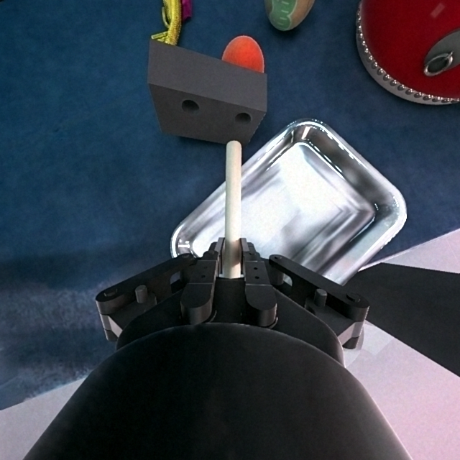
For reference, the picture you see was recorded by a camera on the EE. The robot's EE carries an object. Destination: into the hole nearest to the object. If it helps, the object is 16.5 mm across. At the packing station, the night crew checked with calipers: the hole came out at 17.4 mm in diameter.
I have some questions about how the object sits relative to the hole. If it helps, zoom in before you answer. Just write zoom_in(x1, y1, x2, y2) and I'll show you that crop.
zoom_in(180, 80, 300, 200)
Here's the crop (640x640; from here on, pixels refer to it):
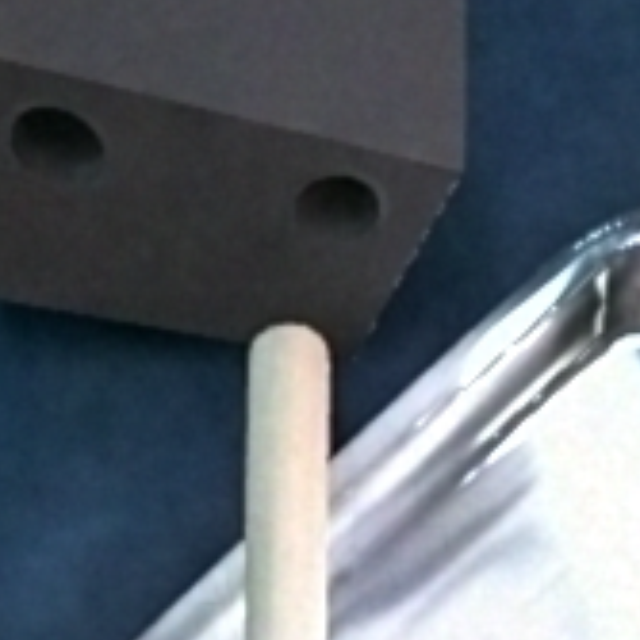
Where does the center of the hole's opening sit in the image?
[336, 211]
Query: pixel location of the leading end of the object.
[288, 342]
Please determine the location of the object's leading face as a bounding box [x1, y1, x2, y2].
[253, 318, 324, 364]
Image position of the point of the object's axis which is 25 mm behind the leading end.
[287, 455]
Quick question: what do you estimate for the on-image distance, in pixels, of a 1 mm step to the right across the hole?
4.9
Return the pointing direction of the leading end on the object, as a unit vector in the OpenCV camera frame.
[0.02, -0.99, 0.10]
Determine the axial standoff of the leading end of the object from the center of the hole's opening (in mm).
23 mm
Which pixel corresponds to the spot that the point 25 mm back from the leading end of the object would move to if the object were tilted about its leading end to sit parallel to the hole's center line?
[286, 457]
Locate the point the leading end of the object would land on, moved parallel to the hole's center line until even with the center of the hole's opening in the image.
[290, 239]
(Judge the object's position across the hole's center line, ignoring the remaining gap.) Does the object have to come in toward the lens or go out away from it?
in
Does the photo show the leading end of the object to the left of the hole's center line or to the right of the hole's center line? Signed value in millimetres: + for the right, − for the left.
-9
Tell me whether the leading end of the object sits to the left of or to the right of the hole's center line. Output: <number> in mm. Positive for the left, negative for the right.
+9
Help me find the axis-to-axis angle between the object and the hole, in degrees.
1.4°
